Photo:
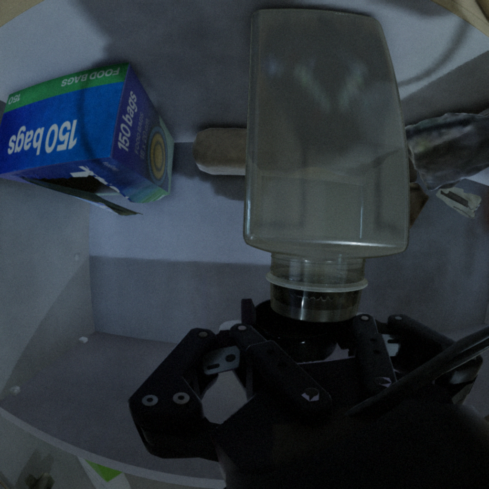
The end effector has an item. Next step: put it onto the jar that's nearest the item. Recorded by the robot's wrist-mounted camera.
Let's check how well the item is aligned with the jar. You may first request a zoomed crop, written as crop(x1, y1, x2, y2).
crop(180, 230, 350, 400)
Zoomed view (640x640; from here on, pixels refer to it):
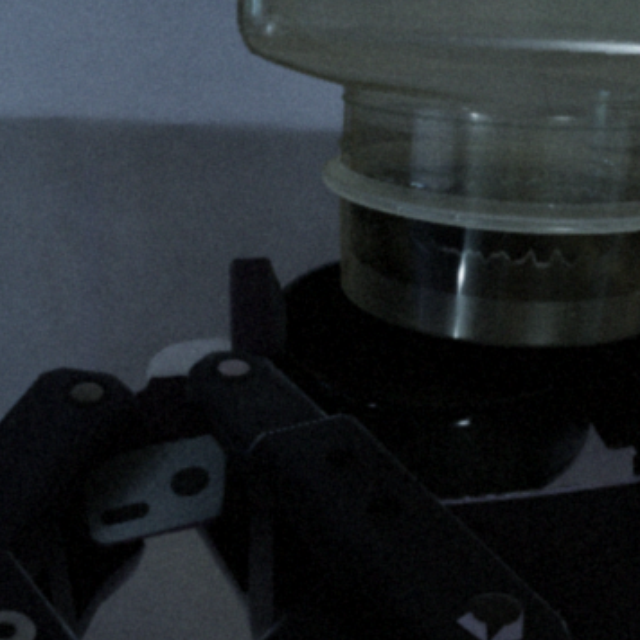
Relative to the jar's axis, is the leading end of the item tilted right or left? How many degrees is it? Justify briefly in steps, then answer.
Leading end at (435, 316)
10 mm back along its center line: (431, 369)
If it were straight, that would be at (430, 373)
The difference has a component of 0.4 px right
At about 6.08 px/mm, that's 0.4 / 6.08 = 0.1 mm
Its back end leans asin(0.1 / 10) = 1° that way, so its leading end points left
So: Left, 1°
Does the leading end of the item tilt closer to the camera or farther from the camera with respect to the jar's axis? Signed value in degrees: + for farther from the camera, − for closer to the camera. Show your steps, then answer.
Leading end at (435, 316)
10 mm back along its center line: (431, 369)
If it were straight, that would be at (430, 373)
The difference has a component of 3.5 px farther from the camera
At about 2.3 px/mm, that's 3.5 / 2.3 = 1.5 mm
Its back end leans asin(1.5 / 10) = 9° that way, so its leading end points closer to the camera
So: -9
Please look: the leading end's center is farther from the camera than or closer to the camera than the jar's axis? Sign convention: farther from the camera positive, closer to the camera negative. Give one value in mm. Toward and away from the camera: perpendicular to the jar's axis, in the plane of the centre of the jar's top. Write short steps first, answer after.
Leading end at (435, 316), jar at (505, 289)
Gap along the axis ≈ 8.6 mm
Pushed straight on, it lands at (440, 265)
Its miss has a component of 19.0 px farther from the camera
Scale that way ≈ 1.85 px/mm
Offset = 19.0 / 1.85 = 10.3 mm
So: 10.3
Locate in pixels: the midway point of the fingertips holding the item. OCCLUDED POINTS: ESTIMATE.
(410, 300)
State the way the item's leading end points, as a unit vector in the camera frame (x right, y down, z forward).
[-0.01, -0.98, -0.20]
